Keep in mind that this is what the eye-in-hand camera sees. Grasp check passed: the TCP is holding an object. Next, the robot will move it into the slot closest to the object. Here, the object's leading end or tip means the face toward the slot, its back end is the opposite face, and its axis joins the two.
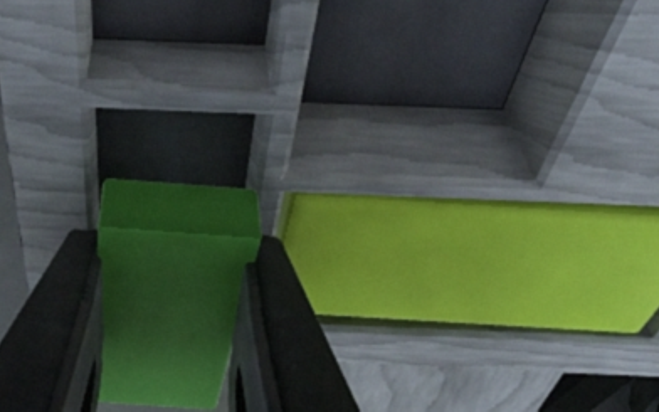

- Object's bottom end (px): [166, 280]
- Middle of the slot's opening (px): [170, 233]
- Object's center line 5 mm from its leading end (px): [165, 313]
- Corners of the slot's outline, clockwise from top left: [85, 110], [270, 117], [235, 326], [94, 320]
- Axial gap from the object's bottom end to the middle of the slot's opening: 2.7 mm
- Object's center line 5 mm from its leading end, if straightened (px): [165, 313]
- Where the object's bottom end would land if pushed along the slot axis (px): [166, 263]
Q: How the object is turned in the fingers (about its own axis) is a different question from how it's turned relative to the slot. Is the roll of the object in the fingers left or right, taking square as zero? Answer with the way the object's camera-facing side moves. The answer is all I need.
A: Right
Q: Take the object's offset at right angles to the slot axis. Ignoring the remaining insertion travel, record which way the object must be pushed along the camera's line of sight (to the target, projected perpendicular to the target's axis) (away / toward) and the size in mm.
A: Toward, 7.1 mm
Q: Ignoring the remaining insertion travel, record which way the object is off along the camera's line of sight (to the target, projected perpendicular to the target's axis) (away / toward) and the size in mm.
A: Away, 7.1 mm
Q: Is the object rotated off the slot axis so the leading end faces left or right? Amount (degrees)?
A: 0.0°
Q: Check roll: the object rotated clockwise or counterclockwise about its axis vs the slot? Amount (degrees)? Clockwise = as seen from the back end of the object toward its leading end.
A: 2.9° clockwise
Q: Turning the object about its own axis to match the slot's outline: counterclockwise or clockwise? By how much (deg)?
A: 2.9° counterclockwise
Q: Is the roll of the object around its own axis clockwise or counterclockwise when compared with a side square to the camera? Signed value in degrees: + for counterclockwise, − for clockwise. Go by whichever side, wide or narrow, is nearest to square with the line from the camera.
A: -4.0
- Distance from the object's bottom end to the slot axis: 7.1 mm
